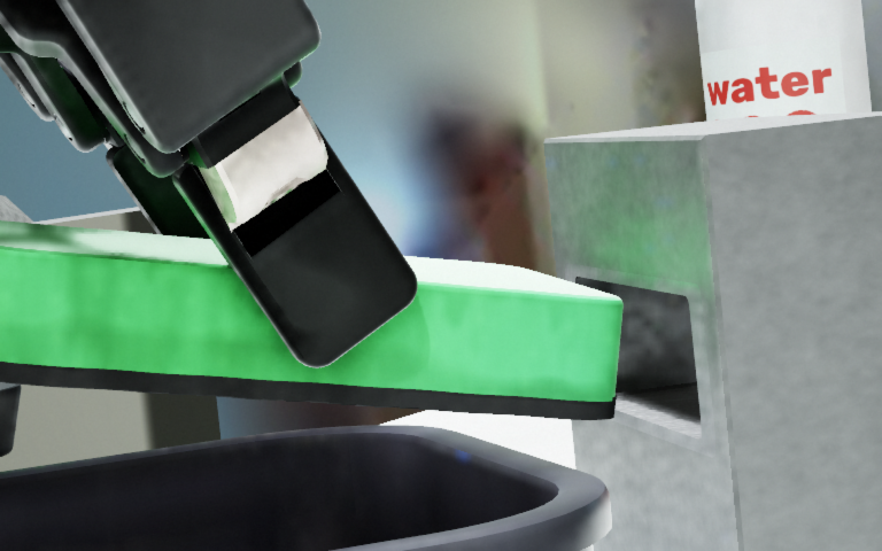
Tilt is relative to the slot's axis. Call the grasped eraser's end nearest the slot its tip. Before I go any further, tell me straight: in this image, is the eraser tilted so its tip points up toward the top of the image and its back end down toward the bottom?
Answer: No

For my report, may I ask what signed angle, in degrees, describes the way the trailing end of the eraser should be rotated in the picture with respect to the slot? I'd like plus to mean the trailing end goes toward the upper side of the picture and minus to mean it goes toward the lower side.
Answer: -10.8°

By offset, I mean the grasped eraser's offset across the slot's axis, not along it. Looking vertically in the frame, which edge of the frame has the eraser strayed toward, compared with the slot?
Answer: The top edge

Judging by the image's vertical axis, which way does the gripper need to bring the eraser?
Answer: Down

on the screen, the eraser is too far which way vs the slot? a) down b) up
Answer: b

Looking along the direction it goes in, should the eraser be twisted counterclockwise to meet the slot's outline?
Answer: Yes.

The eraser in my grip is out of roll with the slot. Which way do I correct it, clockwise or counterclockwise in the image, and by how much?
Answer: Counterclockwise, by 3.2°.

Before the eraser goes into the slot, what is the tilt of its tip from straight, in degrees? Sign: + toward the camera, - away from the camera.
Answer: -6.3°

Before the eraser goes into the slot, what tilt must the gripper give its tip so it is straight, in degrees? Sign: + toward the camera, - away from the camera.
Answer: +6.3°

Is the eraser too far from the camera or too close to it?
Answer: Too far from the camera, by 10.1 mm.
